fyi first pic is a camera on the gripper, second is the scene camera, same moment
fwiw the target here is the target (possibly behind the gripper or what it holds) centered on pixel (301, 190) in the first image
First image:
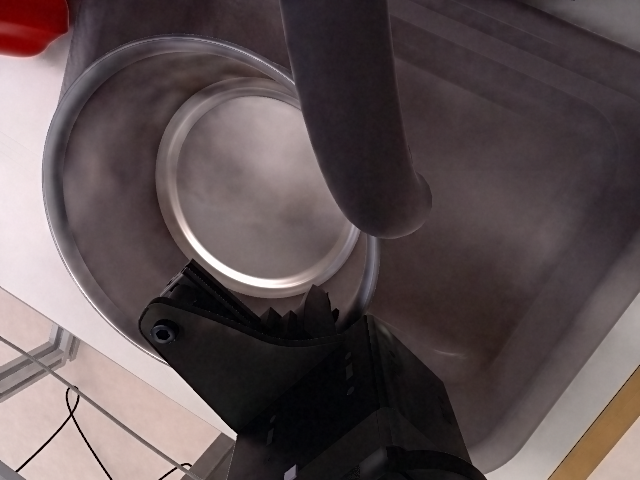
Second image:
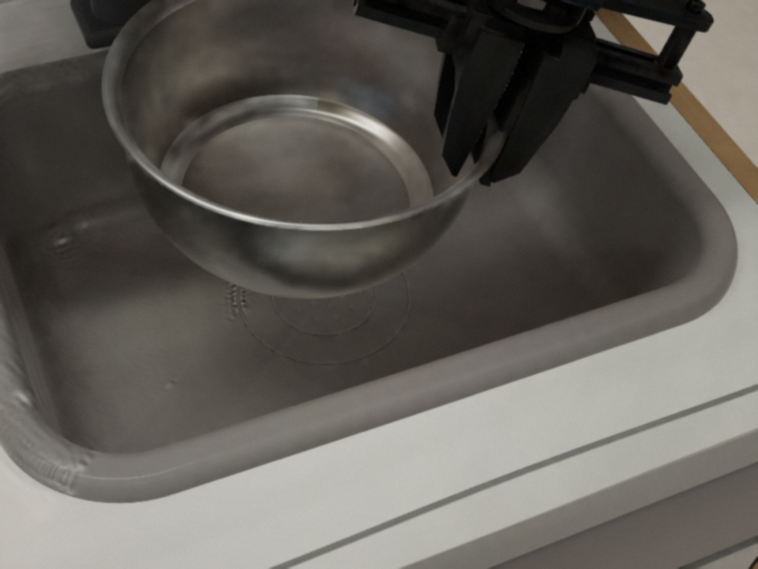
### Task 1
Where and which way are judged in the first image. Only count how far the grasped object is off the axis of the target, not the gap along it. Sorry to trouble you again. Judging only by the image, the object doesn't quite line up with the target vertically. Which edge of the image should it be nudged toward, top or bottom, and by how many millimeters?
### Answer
Bottom, 5.8 mm
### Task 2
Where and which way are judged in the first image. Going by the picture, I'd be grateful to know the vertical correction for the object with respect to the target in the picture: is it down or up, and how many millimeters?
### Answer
Down, 5.8 mm
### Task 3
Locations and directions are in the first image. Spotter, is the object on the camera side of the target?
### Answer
No
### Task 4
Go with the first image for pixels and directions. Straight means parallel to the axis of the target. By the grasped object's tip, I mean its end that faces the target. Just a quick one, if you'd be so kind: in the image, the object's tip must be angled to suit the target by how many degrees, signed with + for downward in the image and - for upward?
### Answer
+4°
